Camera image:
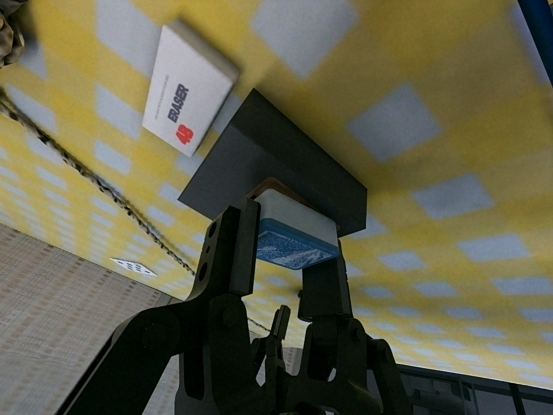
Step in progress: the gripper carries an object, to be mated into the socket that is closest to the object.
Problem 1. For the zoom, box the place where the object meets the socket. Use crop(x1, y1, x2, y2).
crop(200, 130, 380, 310)
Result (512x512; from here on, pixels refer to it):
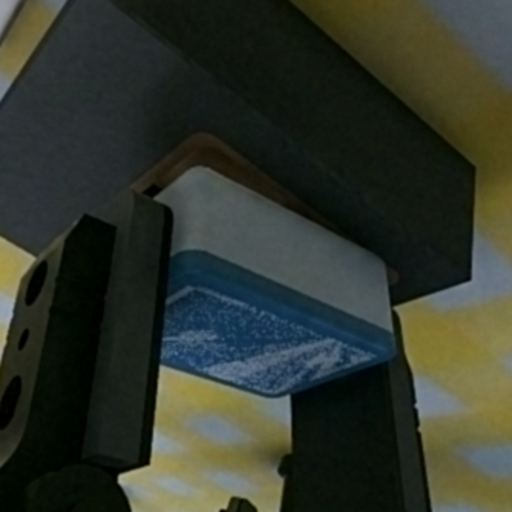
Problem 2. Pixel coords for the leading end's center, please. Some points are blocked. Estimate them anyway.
(241, 247)
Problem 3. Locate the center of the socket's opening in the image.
(248, 243)
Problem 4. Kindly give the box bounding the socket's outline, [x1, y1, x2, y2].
[116, 140, 390, 318]
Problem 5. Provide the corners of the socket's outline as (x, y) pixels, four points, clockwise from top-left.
(116, 212), (207, 140), (390, 275), (278, 318)
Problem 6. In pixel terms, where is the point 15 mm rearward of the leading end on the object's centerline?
(240, 325)
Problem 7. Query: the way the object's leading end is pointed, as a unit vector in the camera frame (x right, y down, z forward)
[0.04, -0.83, 0.56]
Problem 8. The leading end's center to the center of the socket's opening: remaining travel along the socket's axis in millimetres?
6 mm
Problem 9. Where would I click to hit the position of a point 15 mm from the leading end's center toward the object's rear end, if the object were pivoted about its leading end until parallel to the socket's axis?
(219, 320)
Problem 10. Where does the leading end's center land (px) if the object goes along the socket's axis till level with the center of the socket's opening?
(249, 220)
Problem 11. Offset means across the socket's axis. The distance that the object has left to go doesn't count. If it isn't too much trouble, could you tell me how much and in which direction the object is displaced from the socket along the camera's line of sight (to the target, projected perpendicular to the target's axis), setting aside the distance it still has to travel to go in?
7 mm toward the camera
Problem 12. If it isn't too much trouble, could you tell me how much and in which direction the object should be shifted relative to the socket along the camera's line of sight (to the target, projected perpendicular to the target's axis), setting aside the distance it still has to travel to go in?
7 mm away from the camera
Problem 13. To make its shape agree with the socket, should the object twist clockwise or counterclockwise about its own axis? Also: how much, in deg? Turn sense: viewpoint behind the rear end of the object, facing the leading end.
counterclockwise, 2°
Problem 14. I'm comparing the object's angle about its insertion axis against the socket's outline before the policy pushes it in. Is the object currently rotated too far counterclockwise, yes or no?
No.
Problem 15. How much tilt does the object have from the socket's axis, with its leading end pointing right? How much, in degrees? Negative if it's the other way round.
-14
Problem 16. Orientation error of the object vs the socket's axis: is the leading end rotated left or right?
left
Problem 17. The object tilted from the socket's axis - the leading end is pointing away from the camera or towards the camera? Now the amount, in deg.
towards, 2°
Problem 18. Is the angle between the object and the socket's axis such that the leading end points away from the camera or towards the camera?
towards
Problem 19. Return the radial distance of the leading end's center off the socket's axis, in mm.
7 mm
